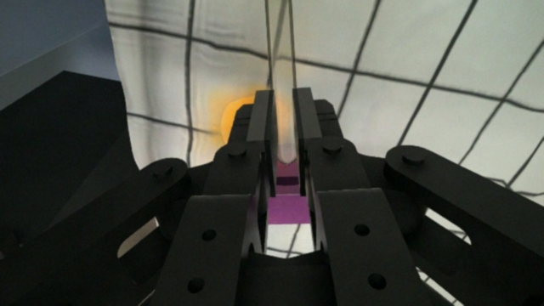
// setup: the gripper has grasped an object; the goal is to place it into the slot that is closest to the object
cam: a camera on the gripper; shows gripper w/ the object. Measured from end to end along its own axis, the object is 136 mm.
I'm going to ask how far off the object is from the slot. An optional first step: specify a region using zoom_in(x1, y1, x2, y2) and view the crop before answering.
zoom_in(190, 40, 370, 220)
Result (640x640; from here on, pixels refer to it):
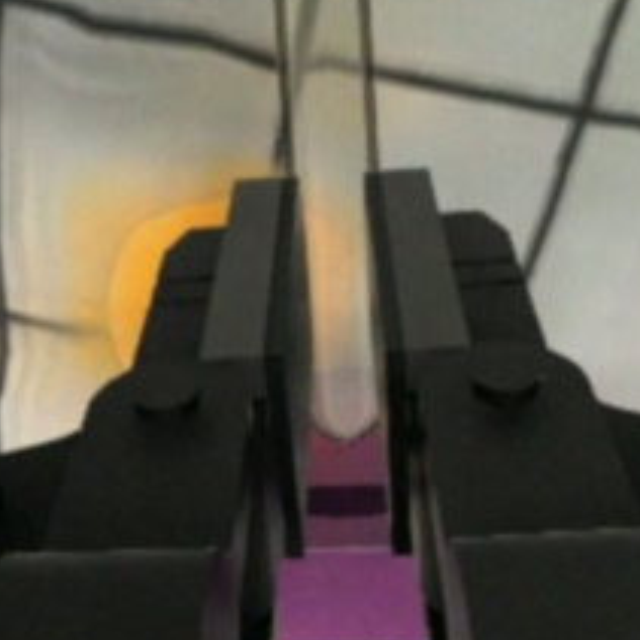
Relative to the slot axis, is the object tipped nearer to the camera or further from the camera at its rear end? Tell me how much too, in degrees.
13 degrees further
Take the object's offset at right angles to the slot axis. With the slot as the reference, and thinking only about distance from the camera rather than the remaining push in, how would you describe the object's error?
Closer to the camera than the target
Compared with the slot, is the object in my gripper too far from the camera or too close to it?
It's too close to the camera.
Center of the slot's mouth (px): (349, 501)
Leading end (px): (346, 441)
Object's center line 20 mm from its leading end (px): (338, 283)
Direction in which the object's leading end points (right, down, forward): [0.07, 0.92, 0.40]
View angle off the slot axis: 48 degrees
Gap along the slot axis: 14.2 mm
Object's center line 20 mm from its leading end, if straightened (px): (339, 299)
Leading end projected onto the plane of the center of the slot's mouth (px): (351, 528)
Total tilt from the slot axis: 13 degrees
